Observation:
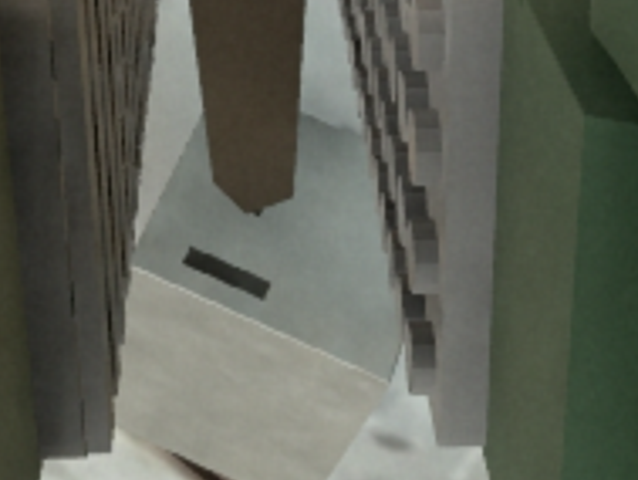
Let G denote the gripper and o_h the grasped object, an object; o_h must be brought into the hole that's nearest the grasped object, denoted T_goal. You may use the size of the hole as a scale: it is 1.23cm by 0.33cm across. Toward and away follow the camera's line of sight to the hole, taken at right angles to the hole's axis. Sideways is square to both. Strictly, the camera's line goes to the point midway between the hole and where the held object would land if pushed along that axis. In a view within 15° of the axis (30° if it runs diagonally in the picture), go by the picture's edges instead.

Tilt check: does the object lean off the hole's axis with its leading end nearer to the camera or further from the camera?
Further
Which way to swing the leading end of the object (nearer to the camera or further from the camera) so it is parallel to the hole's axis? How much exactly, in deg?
Nearer, 15°
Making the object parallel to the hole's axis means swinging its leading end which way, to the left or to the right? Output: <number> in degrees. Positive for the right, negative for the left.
-11
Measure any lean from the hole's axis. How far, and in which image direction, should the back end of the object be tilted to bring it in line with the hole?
11° to the right
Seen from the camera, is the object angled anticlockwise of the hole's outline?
Yes
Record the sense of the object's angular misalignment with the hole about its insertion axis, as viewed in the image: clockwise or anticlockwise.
anticlockwise
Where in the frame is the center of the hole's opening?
[226, 273]
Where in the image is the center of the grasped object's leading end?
[252, 208]
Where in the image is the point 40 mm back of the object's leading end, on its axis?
[246, 45]
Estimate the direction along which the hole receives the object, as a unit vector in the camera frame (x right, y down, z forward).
[-0.24, 0.63, 0.74]
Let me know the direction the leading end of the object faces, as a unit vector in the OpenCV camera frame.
[0.03, 0.51, 0.86]
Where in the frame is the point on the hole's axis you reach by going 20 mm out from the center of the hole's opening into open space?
[264, 188]
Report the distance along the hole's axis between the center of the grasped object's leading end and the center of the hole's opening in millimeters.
16 mm
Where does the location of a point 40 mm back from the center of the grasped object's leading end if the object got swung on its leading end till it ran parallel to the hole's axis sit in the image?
[345, 2]
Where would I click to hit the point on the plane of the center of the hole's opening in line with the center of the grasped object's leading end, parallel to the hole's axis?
[222, 275]
